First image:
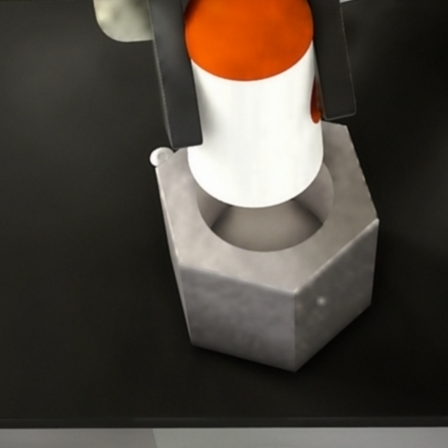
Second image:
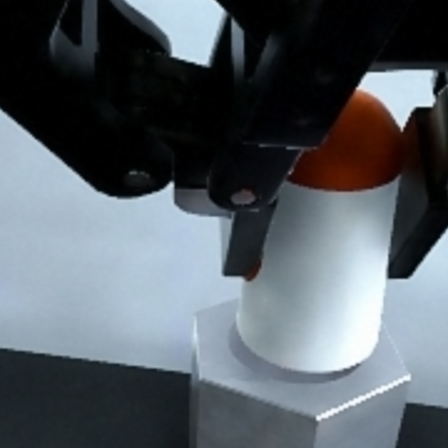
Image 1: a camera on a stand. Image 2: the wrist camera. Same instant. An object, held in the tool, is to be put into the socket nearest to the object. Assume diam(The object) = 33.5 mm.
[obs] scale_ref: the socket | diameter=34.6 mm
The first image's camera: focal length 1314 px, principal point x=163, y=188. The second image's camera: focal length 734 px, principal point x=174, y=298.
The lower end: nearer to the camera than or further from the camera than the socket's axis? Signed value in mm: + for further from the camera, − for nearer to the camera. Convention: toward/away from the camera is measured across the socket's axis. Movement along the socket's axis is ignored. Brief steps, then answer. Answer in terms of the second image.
The second image: lower end at x=305, y=328, socket at x=295, y=341
The first image: lower end at x=255, y=154, socket at x=264, y=192
Let g be the gap along the axis, d the offset away from the second image's camera, and s the offset to the right in the second image
s ≈ 2.1 mm
In the second image it looks 3.5 mm out along the axis: 0.83 g + 0.56 d = 3.5
In the first image it looks 9.5 mm out along the axis: 0.53 g - 0.85 d + 0.04 s = 9.5
Solving: g = 8.2 mm, d = -5.9 mm
Answer: -5.9

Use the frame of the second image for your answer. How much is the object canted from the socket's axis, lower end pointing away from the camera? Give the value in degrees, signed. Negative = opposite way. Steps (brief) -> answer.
Lower end at x=305, y=328
50 mm back along its center line: x=333, y=133
If it were straight, that would be at x=331, y=127
The difference has a component of 5.8 px nearer to the camera
At about 1.58 px/mm, that's 5.8 / 1.58 = 3.7 mm
Its tail end leans asin(3.7 / 50) = 4° that way, so its lower end points further from the camera
Answer: 4
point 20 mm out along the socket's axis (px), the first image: x=262, y=148
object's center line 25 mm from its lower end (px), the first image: x=251, y=89
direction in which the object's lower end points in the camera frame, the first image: [0.10, 0.59, 0.80]
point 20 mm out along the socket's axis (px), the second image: x=303, y=273
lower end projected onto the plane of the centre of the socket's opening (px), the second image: x=302, y=356
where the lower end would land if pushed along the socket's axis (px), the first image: x=256, y=172

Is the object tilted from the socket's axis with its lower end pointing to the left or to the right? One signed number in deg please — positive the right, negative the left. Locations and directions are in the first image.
0

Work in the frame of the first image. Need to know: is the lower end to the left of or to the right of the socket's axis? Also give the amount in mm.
1.9 mm left

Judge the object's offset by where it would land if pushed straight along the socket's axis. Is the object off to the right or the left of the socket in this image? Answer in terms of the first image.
The left
